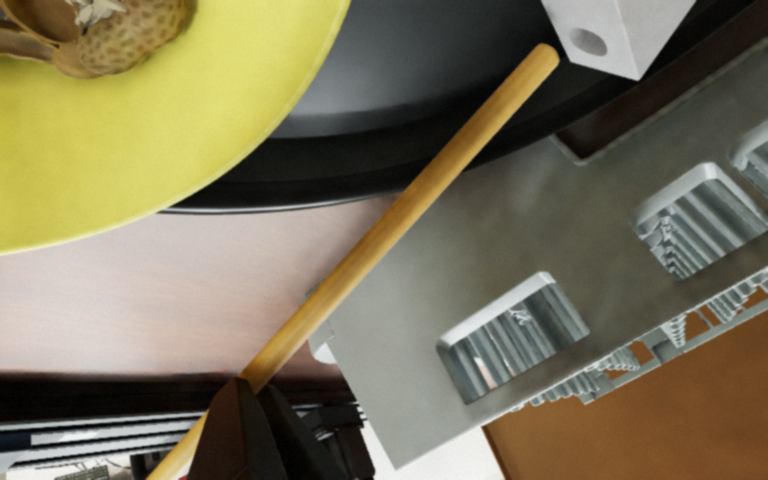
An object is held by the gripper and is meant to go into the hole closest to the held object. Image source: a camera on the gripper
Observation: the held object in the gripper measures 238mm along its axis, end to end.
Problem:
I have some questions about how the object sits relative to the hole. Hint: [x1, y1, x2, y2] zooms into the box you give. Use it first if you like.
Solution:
[470, 0, 660, 190]
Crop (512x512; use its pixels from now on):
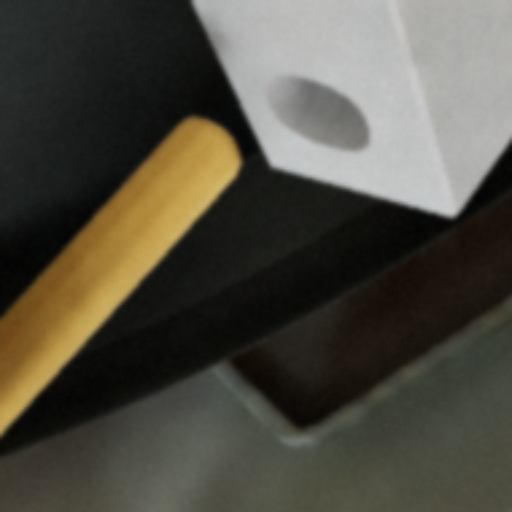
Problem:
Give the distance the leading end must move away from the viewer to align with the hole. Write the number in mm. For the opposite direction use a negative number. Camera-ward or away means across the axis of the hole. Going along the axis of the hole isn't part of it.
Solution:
-0.7
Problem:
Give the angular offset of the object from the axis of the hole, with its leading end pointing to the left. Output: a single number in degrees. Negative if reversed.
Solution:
-9
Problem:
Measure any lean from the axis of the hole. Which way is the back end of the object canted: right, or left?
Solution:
It's canted left.
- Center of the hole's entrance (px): (316, 113)
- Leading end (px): (217, 139)
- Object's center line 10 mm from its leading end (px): (142, 221)
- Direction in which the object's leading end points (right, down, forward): [0.67, -0.73, -0.12]
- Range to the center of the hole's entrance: 13.3 cm
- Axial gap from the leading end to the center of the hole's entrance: 6.1 mm
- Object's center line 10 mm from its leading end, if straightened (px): (155, 231)
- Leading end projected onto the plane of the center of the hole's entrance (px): (256, 81)
